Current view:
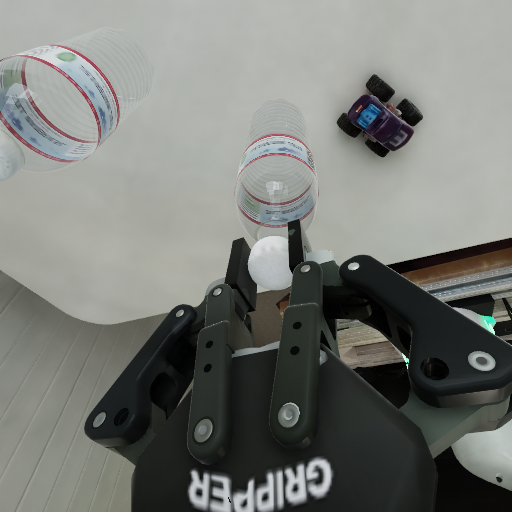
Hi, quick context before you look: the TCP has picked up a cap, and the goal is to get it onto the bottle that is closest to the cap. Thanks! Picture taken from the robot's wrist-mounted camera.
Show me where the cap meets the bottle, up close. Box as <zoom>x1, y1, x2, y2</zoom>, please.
<zoom>190, 170, 330, 310</zoom>
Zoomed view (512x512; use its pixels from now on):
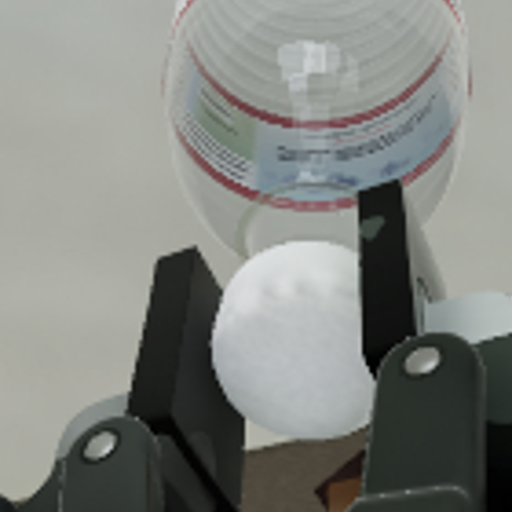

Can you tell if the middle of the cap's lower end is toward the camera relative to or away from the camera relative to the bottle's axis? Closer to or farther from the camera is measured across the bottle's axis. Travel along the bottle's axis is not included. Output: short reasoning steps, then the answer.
Leading end at (312, 326), bottle at (313, 283)
Gap along the axis ≈ 19.3 mm
Pushed straight on, it lands at (312, 242)
Its miss has a component of 40.9 px toward the camera
Scale that way ≈ 4.43 px/mm
Offset = 40.9 / 4.43 = 9.2 mm
So: Toward

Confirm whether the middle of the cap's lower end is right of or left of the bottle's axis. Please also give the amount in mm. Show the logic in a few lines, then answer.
Leading end at (312, 326), bottle at (313, 283)
Gap along the axis ≈ 19.3 mm
Pushed straight on, it lands at (312, 242)
Its miss has a component of 0.8 px left
Scale that way ≈ 5.99 px/mm
Offset = 0.8 / 5.99 = 0.1 mm
So: Left, 0.1 mm

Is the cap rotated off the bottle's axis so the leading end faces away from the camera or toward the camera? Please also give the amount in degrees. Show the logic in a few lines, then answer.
If it were straight, the cap would be seen about 46° from end-on
It's seen about 28° from end-on
Its tail end leans 46 - 28 = 18° toward the camera, so its leading end points away from the camera
So: Away, 18 degrees

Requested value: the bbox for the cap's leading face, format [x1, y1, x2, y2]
[219, 239, 407, 405]

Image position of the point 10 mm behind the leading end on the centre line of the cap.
(306, 358)

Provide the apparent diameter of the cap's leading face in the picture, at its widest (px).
188 px

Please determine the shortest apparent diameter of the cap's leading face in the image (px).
164 px

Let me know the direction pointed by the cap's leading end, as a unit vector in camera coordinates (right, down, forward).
[0.14, -0.46, 0.88]
